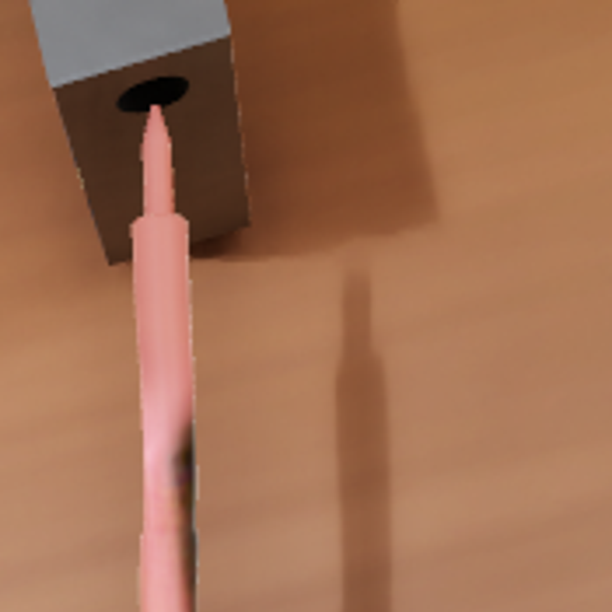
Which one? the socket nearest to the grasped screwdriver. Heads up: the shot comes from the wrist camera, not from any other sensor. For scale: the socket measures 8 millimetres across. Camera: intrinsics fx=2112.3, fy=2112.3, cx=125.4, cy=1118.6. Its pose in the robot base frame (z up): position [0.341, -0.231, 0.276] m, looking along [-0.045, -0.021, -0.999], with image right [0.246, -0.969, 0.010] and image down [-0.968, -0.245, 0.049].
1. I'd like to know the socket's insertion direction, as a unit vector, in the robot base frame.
[0.88, 0.47, 0.00]
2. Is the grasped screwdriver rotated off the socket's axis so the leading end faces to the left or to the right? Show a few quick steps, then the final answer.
Leading end at (154,105)
30 mm back along its center line: (172,399)
If it were straight, that would be at (222,391)
The difference has a component of 50.3 px to the left
At about 9.62 px/mm, that's 50.3 / 9.62 = 5.2 mm
Its rear end leans asin(5.2 / 30) = 10° that way, so its leading end points to the right
So: right
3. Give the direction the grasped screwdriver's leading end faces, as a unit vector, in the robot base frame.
[0.95, 0.31, 0.01]
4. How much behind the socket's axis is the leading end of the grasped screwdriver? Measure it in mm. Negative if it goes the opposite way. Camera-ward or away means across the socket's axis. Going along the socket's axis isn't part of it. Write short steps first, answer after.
Leading end at (154,105), socket at (152,95)
Gap along the axis ≈ 2.6 mm
Pushed straight in, it lands at (149,81)
Its miss has a component of 14.1 px toward the viewer
Scale that way ≈ 3.99 px/mm
Offset = 14.1 / 3.99 = 3.5 mm
So: -3.5
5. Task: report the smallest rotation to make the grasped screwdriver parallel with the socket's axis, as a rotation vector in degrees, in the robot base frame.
[0, 0, 10]
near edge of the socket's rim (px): (149,79)
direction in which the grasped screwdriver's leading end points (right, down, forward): [-0.06, -1.00, -0.06]
